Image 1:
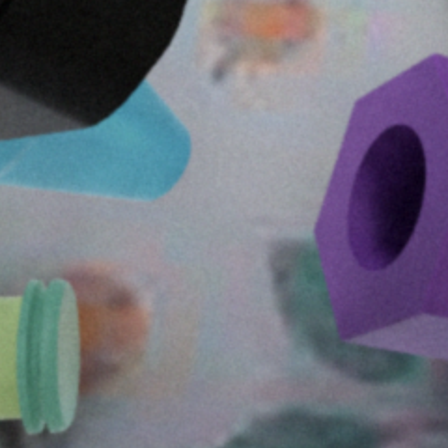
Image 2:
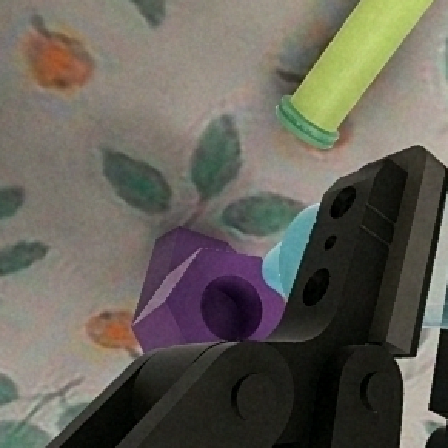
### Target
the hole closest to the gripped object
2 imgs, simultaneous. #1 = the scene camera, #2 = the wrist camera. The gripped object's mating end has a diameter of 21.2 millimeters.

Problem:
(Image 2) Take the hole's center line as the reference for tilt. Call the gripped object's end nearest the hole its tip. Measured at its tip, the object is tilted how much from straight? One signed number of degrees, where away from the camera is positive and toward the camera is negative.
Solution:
+8°
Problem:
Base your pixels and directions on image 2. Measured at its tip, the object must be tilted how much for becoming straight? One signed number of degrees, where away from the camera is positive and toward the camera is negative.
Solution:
-8°
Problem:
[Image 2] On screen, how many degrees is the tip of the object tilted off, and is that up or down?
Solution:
14°, up
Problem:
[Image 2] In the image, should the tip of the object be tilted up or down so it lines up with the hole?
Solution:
down
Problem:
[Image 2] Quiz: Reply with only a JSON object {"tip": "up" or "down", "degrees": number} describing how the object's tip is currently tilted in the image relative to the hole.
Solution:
{"tip": "up", "degrees": 14}
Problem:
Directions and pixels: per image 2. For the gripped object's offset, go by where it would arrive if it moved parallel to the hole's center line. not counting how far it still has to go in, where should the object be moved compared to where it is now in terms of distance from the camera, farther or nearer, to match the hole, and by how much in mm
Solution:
farther, 2 mm
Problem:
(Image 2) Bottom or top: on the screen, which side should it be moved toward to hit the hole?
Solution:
bottom
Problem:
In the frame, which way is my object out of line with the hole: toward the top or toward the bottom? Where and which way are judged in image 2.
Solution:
top
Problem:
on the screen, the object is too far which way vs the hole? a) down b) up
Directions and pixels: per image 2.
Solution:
b
